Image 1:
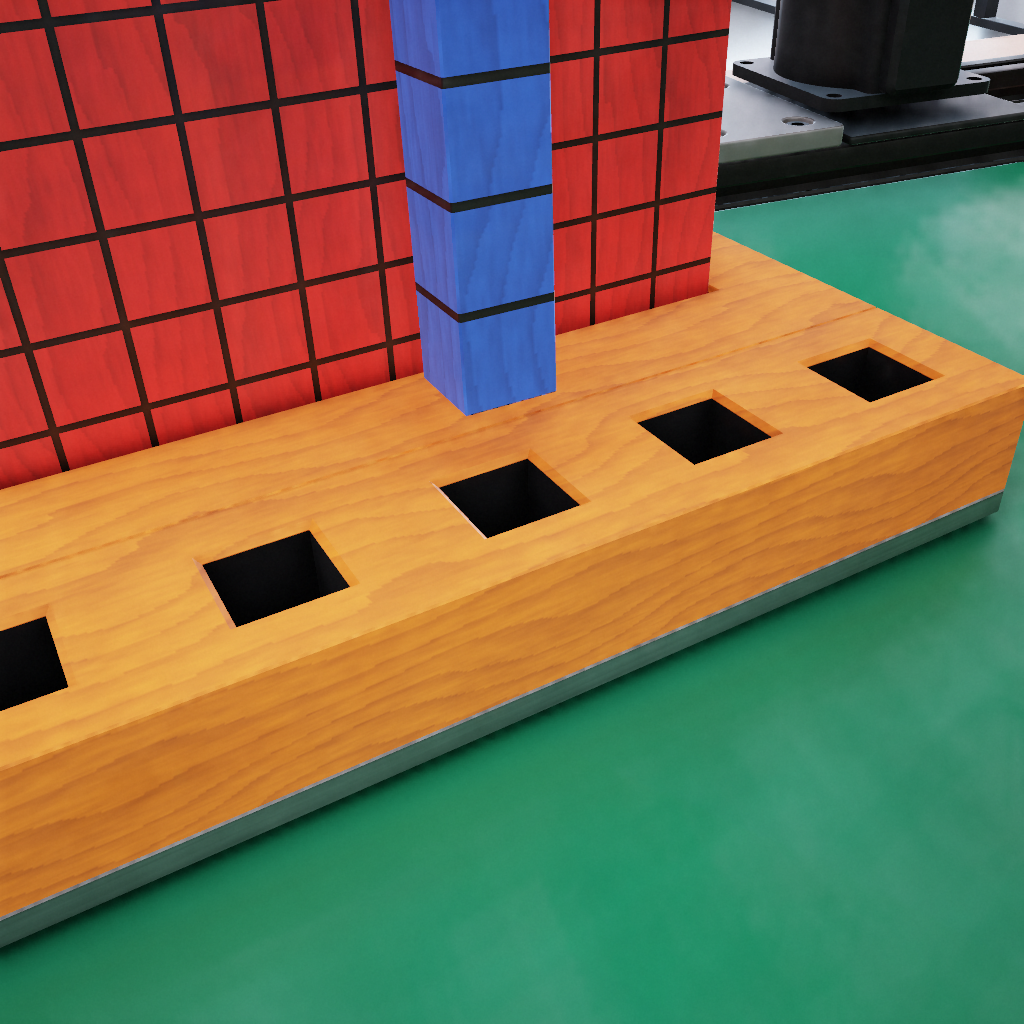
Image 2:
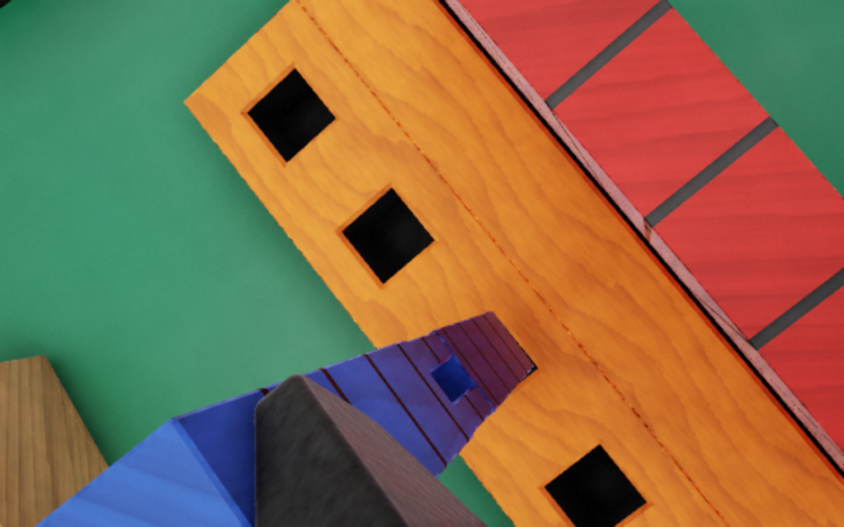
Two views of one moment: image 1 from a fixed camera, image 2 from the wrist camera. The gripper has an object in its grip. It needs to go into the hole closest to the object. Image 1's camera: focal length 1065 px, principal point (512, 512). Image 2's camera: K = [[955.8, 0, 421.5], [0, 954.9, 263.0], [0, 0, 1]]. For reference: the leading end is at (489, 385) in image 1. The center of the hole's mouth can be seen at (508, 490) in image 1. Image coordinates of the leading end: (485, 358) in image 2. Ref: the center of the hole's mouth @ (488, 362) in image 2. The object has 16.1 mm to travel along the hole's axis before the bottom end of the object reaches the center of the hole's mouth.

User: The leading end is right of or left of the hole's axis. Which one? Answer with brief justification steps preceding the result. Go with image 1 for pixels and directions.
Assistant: Leading end at (489, 385), hole at (508, 490)
Gap along the axis ≈ 16.1 mm
Pushed straight in, it lands at (493, 481)
Its miss has a component of 14.6 px left
Scale that way ≈ 6.77 px/mm
Offset = 14.6 / 6.77 = 2.2 mm
Answer: Left

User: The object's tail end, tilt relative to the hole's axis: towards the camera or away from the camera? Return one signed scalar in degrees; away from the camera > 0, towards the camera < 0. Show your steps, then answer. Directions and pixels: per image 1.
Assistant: If it were straight, the object would be seen about 62° from end-on
It's seen about 64° from end-on
Its tail end leans 64 - 62 = 2° away from the camera, so its leading end points towards the camera
Answer: +2

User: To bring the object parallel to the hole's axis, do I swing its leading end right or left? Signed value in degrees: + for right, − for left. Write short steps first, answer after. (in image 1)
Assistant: Leading end at (489, 385)
30 mm back along its center line: (476, 168)
If it were straight, that would be at (479, 170)
The difference has a component of 2.6 px left
At about 8.03 px/mm, that's 2.6 / 8.03 = 0.3 mm
Its tail end leans asin(0.3 / 30) = 1° that way, so its leading end points right
Answer: -1

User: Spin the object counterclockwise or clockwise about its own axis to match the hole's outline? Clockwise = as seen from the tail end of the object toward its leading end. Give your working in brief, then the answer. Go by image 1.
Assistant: Across its leading end, its midline runs from (444, 397) to (533, 373)
Matched to the hole, that would run from (444, 398) to (532, 373)
So it's rolled about 2° clockwise
Answer: Counterclockwise

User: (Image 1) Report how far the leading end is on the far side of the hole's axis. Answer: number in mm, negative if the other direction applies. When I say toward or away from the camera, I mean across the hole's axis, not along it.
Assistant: +2.7

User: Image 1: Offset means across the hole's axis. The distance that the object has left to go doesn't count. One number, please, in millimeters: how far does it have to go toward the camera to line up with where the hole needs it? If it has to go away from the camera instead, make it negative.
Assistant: +2.7 mm

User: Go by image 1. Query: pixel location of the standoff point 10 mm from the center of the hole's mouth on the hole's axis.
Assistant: (506, 432)

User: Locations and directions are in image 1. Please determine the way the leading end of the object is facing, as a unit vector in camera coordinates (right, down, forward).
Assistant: [0.04, 0.84, 0.54]

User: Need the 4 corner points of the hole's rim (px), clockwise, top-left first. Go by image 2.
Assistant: (436, 356), (493, 309), (541, 369), (483, 415)

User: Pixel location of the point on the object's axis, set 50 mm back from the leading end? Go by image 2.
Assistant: (439, 389)

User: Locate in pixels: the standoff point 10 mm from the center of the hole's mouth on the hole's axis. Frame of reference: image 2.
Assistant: (480, 368)

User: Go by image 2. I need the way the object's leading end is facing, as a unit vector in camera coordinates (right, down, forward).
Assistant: [0.20, 0.00, 0.98]

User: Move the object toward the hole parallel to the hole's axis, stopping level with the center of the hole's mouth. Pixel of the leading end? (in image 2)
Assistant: (497, 350)

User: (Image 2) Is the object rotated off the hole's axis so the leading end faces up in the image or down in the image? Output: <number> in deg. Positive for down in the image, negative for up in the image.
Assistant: +1
